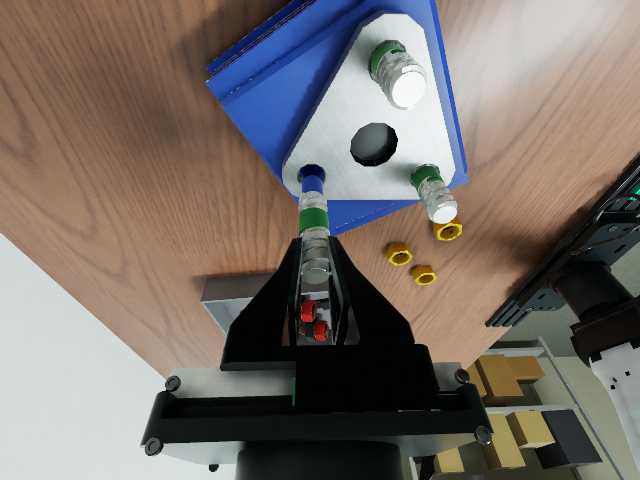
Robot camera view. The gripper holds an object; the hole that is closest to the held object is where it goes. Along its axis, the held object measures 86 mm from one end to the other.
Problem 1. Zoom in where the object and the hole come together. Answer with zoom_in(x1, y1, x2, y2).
zoom_in(250, 140, 360, 250)
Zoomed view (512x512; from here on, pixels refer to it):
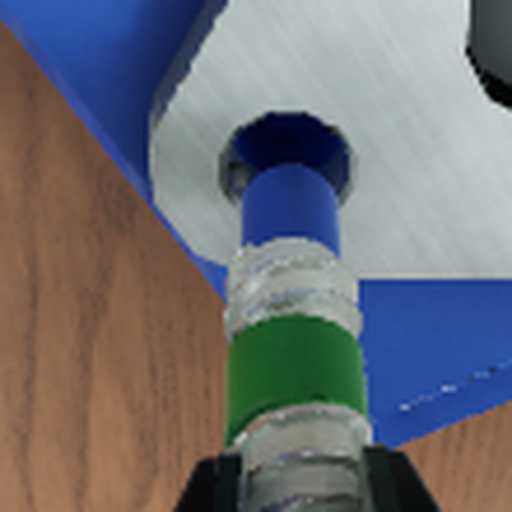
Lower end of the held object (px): [288, 195]
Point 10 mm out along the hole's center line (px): [288, 206]
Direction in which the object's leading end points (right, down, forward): [-0.04, -0.76, 0.65]
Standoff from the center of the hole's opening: 8 mm
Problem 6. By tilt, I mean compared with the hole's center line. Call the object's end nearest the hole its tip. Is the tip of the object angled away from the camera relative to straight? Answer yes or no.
no
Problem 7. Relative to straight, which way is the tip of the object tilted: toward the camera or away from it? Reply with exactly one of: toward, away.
toward
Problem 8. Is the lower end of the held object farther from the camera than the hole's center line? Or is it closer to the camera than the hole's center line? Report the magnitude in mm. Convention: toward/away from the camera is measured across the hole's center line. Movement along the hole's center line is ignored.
1 mm closer
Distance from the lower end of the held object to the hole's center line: 1 mm
